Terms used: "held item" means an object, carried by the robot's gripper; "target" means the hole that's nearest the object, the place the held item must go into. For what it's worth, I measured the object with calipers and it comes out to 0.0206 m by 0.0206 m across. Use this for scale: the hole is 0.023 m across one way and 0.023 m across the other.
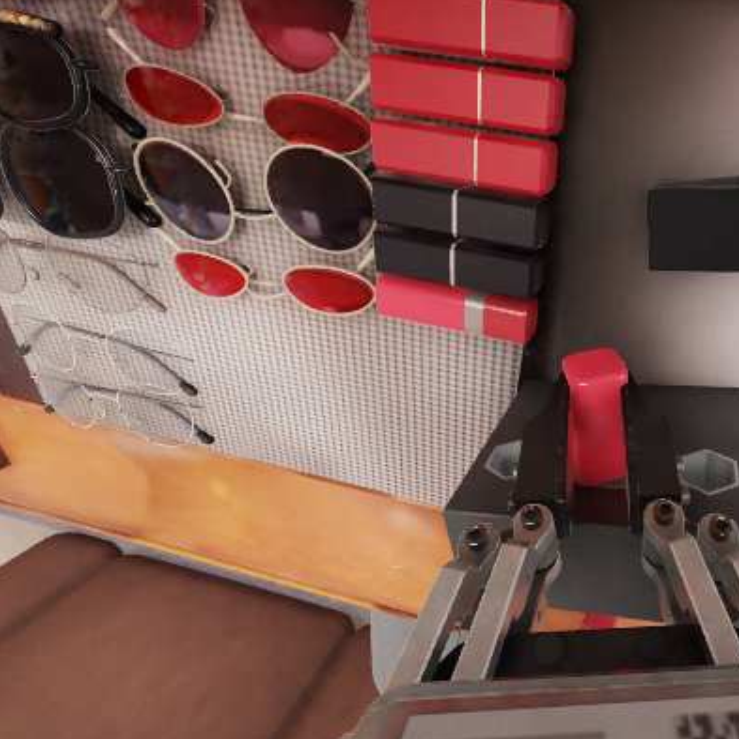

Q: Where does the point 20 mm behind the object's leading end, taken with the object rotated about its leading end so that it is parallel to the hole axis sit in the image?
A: (597, 419)

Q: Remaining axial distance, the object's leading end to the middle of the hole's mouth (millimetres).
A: 1 mm

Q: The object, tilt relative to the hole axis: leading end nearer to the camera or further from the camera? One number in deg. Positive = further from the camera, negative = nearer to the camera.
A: 4.4

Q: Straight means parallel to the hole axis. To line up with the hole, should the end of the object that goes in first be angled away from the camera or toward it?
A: toward

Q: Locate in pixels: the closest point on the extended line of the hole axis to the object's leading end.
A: (607, 461)

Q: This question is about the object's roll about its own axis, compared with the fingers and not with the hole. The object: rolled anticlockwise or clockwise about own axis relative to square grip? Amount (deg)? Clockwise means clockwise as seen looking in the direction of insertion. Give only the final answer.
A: 14.4° anticlockwise

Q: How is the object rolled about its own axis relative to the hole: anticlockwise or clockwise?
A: Anticlockwise

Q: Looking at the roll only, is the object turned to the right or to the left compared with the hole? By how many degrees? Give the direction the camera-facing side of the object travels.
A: 25.1° right

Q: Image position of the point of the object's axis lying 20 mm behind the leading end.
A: (598, 422)

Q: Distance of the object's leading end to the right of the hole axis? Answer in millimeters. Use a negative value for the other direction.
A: -3

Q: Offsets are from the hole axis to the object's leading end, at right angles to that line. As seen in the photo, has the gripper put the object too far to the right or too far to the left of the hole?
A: It has put it too far to the left.

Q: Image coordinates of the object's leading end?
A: (600, 462)

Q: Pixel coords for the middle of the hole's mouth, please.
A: (607, 463)

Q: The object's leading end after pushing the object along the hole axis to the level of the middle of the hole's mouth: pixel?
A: (600, 464)

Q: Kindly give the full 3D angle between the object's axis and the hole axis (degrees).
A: 4.4
